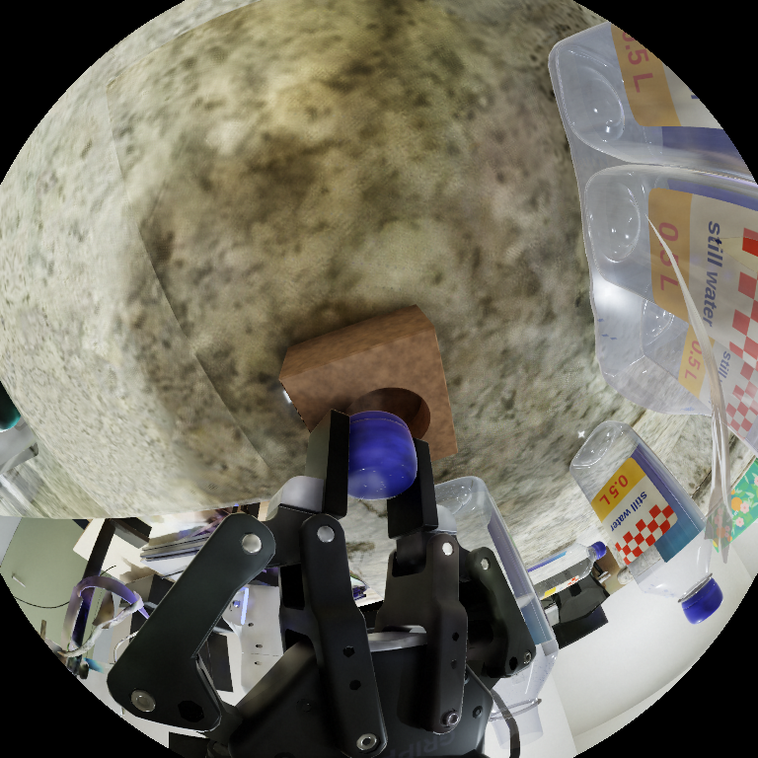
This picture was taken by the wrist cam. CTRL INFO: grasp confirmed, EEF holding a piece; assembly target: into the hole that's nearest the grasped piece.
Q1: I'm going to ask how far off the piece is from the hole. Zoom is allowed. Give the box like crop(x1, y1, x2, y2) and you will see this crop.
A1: crop(230, 350, 480, 600)
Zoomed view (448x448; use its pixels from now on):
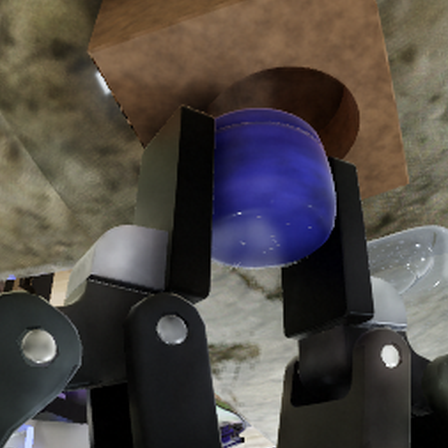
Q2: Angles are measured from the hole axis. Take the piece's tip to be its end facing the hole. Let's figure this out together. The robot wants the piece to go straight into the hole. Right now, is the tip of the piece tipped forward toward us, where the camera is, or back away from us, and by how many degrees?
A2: Forward toward us, 8 degrees.
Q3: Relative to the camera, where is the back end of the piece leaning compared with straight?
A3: Away from the camera
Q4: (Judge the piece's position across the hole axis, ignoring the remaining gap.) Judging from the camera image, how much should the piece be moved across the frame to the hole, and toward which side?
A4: 6.8 mm toward the right
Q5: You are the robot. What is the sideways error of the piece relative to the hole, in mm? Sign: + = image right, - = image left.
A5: -6.8 mm
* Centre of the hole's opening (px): (281, 133)
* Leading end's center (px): (253, 149)
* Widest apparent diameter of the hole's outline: 161 px
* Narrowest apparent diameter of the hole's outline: 120 px
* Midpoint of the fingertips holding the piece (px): (250, 157)
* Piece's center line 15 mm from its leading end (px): (258, 207)
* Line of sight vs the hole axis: 42°
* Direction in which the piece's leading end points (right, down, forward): [-0.08, -0.65, 0.76]
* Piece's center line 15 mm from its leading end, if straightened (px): (262, 200)
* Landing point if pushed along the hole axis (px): (251, 137)
